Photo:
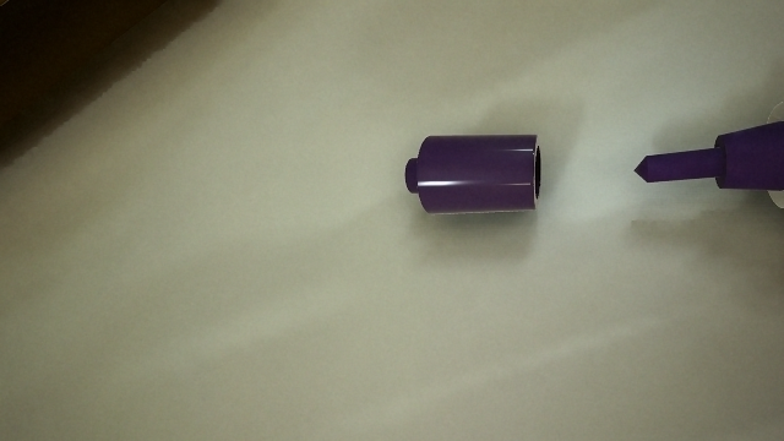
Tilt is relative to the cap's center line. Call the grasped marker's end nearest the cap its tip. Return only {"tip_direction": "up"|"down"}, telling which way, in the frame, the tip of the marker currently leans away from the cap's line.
{"tip_direction": "down"}
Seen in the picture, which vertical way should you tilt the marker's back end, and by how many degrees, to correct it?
Down, 5.0°
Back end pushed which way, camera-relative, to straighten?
Away from the camera.
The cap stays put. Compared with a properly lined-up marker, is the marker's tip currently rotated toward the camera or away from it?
The tip is rotated 4.4° away from the camera.
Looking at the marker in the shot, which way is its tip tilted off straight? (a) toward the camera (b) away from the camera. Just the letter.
b
